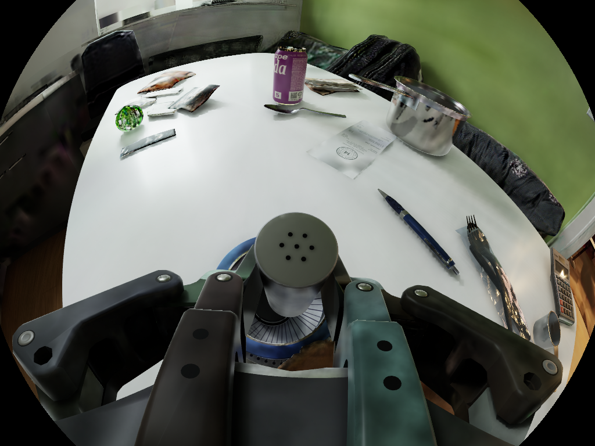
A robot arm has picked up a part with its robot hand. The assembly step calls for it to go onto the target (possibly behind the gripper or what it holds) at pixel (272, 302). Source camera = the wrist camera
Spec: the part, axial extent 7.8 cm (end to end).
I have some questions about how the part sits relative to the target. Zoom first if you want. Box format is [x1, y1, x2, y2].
[200, 190, 370, 360]
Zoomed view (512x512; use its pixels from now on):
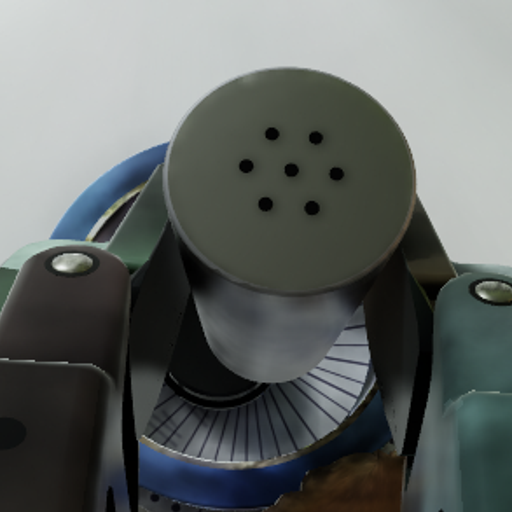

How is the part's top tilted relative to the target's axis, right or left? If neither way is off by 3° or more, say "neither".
neither

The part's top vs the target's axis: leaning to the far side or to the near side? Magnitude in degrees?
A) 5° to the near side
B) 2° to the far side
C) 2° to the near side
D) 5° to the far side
A

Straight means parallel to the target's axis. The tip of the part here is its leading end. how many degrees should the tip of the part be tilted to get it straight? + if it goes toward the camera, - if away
+5°

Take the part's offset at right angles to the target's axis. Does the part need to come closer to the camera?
Yes.

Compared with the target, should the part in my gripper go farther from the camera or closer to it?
It should go closer to the camera.

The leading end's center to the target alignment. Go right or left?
Left

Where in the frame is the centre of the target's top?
[218, 338]

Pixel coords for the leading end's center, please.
[270, 316]

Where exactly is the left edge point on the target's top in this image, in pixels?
[158, 333]

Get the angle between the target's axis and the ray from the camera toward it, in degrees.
16°

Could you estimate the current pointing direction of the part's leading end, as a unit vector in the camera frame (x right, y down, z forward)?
[-0.07, 0.53, 0.84]

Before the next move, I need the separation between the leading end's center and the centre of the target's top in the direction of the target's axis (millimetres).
12.6 mm

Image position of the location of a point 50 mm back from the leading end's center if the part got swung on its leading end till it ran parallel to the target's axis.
[287, 222]

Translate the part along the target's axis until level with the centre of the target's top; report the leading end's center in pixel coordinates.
[267, 332]
